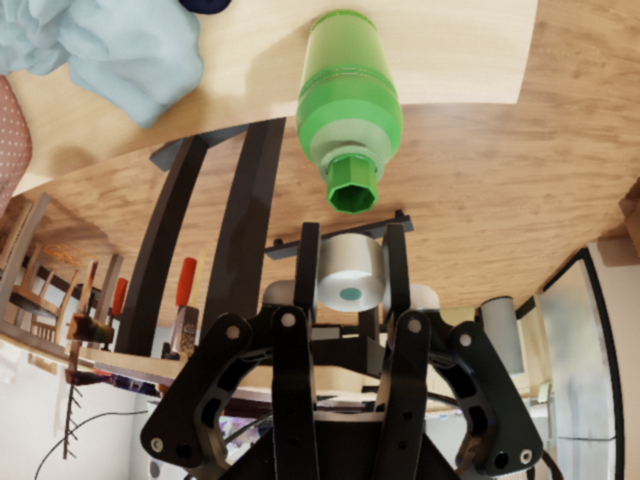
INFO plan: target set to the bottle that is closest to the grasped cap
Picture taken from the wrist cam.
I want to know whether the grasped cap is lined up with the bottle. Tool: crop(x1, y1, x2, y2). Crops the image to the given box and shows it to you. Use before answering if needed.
crop(270, 160, 440, 330)
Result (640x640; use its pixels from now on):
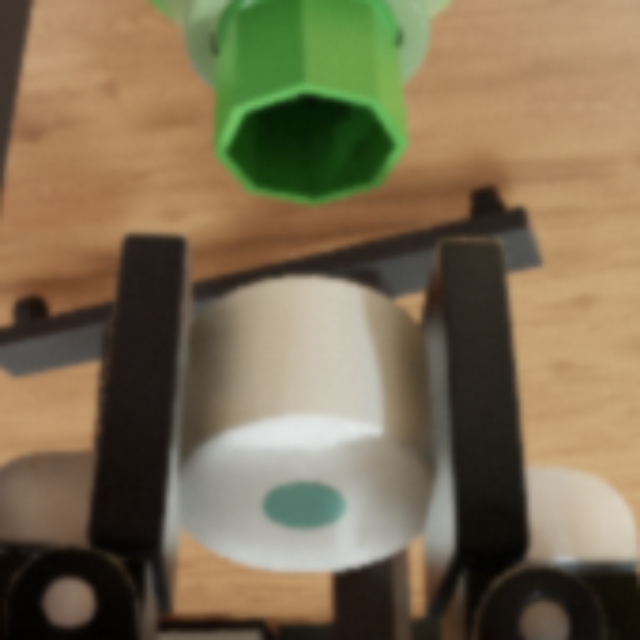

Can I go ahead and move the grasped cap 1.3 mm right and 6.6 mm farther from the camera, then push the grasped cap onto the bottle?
Not yet. That move goes the wrong way. Tilt the grasped cap's tail end 13 degrees farther from the camera, pivoting on its leading end. Move the grasped cap 1.3 mm right and 6.6 mm closer to the camera. Then slide it straight on.

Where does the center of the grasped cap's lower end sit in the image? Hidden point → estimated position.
[305, 361]

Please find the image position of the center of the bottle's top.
[311, 148]

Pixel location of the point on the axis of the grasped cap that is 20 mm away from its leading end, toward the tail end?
[304, 501]

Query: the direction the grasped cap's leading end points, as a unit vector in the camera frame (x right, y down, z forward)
[0.07, -0.72, 0.69]

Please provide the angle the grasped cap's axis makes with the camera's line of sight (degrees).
49 degrees

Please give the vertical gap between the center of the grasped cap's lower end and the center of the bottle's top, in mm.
27.0 mm

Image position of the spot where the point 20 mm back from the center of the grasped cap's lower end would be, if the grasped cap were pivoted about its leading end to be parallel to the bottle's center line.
[306, 520]

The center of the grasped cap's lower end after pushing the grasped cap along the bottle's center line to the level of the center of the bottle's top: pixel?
[301, 180]

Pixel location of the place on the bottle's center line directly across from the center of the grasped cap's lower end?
[316, 334]
